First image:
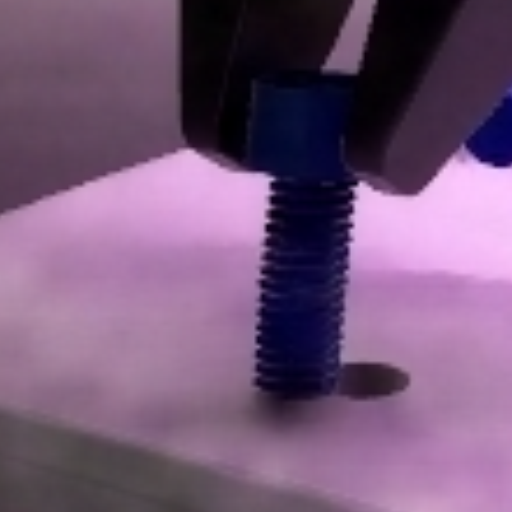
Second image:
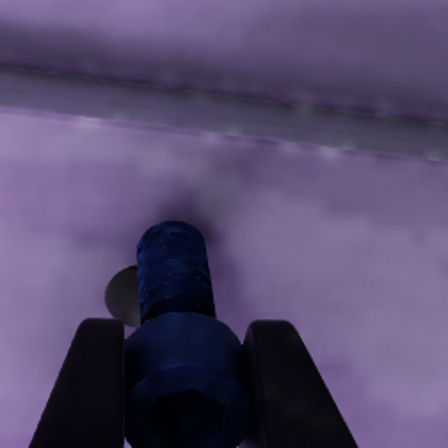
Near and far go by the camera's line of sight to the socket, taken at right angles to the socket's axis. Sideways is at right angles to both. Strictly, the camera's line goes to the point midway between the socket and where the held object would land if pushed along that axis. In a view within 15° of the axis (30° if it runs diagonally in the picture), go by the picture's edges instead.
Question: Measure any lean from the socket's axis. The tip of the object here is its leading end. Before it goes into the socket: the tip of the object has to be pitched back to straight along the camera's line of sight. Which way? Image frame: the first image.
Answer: Away from the lens
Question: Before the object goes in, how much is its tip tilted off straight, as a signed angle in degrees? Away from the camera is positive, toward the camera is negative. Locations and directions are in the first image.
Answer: -4°
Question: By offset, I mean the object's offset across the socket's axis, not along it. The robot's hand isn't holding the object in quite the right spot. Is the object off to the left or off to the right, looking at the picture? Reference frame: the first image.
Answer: It's off to the left.
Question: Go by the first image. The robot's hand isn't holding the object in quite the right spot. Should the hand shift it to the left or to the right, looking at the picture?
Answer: It should shift it to the right.
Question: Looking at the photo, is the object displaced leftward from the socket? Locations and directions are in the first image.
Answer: Yes
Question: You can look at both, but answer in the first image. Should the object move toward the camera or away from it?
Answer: away
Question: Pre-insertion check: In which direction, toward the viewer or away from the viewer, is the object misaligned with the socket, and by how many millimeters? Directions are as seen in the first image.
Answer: Toward the viewer, 5.7 mm
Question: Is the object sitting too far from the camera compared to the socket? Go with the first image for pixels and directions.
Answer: No
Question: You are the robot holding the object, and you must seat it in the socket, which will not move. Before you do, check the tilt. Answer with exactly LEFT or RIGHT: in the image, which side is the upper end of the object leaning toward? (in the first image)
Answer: RIGHT
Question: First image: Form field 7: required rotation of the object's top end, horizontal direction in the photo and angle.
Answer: Left, 2°
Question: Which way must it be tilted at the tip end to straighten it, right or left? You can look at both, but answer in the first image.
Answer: right
